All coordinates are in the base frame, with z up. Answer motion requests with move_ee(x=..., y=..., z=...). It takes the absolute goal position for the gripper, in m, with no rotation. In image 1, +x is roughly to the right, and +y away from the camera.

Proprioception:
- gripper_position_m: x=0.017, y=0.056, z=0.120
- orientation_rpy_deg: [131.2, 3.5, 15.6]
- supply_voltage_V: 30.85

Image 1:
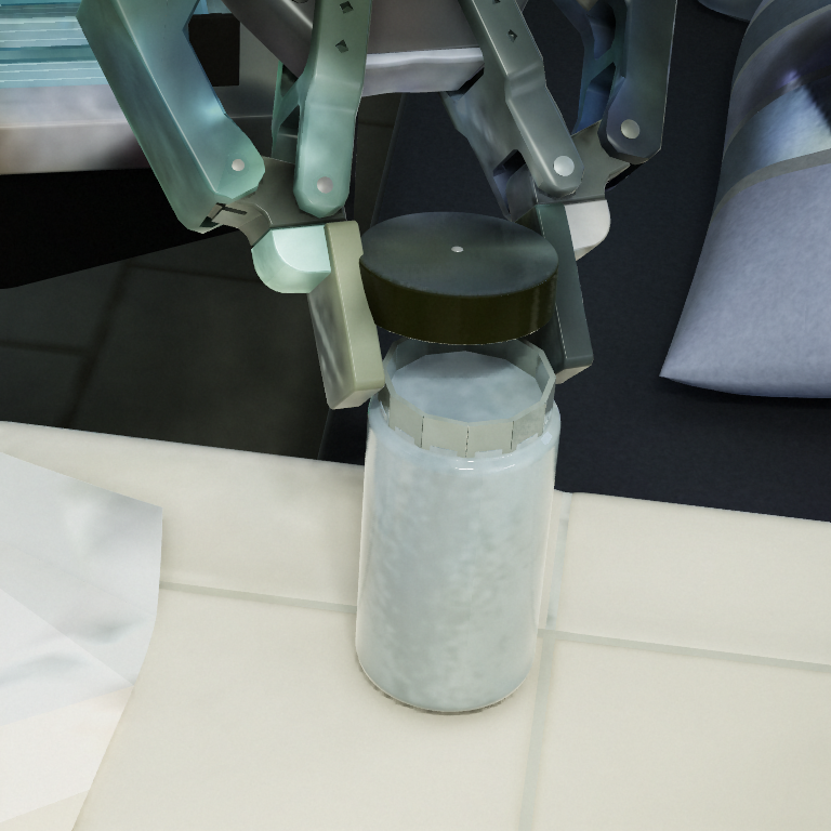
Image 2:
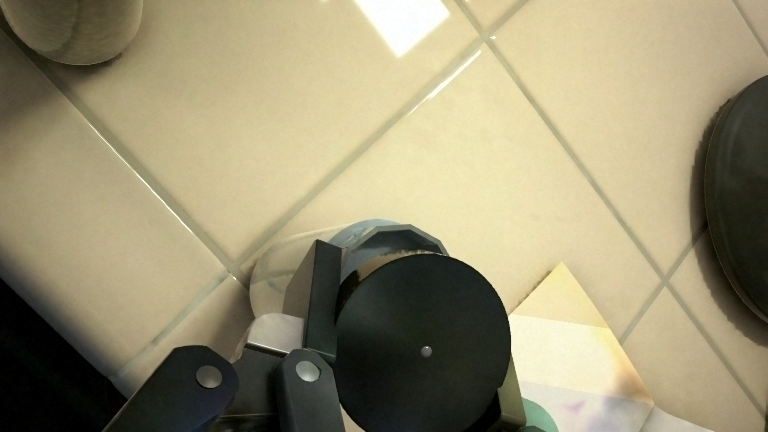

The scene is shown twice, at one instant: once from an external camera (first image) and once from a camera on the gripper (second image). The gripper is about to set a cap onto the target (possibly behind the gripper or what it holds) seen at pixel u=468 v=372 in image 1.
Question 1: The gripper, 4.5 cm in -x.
move_ee(x=-0.028, y=0.056, z=0.120)
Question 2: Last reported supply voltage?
30.85 V
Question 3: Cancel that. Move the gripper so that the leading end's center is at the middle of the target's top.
move_ee(x=0.020, y=0.046, z=0.108)
